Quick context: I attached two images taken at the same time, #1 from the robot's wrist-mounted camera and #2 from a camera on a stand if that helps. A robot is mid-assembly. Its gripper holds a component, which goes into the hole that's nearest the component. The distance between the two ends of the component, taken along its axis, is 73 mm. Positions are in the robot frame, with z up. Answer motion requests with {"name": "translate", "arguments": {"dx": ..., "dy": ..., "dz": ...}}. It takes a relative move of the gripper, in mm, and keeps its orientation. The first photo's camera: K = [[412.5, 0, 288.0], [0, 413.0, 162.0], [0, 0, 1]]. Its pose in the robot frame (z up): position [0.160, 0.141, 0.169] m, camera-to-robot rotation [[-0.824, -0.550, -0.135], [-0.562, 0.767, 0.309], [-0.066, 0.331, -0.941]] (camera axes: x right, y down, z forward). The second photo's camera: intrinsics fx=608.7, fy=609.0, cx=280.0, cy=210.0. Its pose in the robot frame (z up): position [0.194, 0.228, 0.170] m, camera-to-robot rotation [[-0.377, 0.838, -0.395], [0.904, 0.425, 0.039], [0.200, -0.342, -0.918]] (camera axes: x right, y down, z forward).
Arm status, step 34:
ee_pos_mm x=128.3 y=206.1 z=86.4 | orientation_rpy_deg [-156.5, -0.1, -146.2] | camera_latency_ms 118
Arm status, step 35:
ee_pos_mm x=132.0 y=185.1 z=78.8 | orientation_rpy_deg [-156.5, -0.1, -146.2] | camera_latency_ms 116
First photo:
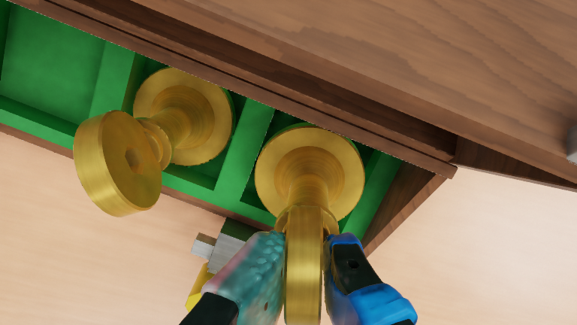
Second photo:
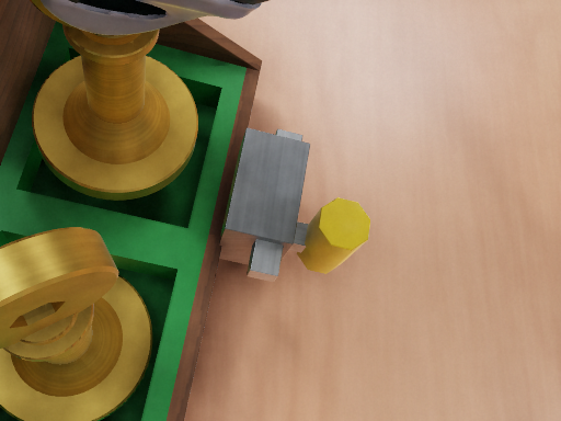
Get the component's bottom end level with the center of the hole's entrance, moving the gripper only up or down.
{"name": "translate", "arguments": {"dx": 0.0, "dy": 0.0, "dz": -4.2}}
